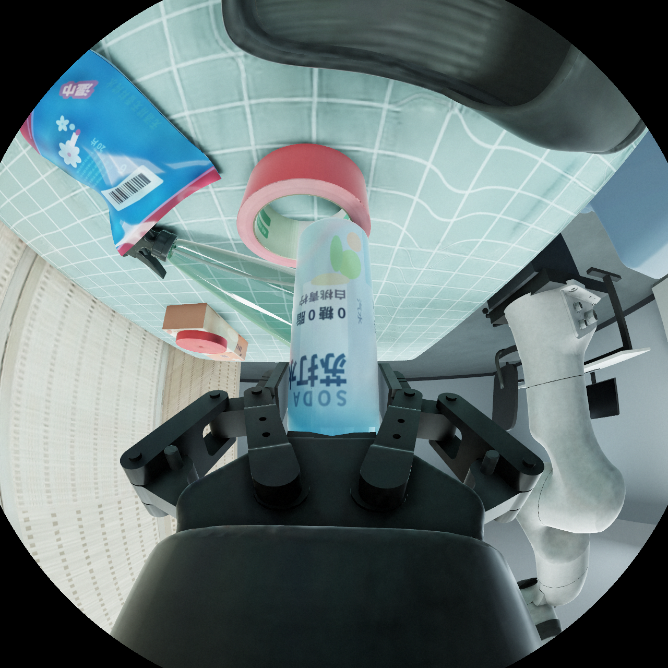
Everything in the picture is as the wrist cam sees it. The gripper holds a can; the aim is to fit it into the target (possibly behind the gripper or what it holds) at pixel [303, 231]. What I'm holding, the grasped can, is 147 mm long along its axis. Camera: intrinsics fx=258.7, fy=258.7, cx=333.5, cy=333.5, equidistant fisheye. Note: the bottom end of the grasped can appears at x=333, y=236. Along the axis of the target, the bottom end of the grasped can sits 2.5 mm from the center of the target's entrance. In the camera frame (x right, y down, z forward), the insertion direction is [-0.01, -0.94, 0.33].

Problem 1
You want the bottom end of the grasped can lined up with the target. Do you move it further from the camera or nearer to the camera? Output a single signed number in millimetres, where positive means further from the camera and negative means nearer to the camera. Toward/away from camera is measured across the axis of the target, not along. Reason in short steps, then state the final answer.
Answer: Leading end at x=333, y=236, target at x=303, y=231
Gap along the axis ≈ 2.5 mm
Pushed straight in, it lands at x=333, y=234
Its miss has a component of 1.4 px further from the camera
Scale that way ≈ 0.86 px/mm
Offset = 1.4 / 0.86 = 1.6 mm
=> -1.6
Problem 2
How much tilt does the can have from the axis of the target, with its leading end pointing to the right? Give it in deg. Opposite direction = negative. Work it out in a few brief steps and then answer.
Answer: Leading end at x=333, y=236
50 mm back along its center line: x=333, y=293
If it were straight, that would be at x=334, y=294
The difference has a component of 0.7 px to the left
At about 1.52 px/mm, that's 0.7 / 1.52 = 0.5 mm
Its rear end leans asin(0.5 / 50) = 1° that way, so its leading end points to the right
=> 1
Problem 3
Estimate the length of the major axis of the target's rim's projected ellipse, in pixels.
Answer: 98 px
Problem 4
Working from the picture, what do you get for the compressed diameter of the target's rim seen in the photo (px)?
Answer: 64 px
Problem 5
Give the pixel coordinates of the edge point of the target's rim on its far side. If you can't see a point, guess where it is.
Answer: x=304, y=259
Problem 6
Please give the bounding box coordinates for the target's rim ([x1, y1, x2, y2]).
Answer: [254, 195, 352, 259]
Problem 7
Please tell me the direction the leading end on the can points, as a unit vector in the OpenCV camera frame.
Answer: [0.00, -0.94, 0.35]
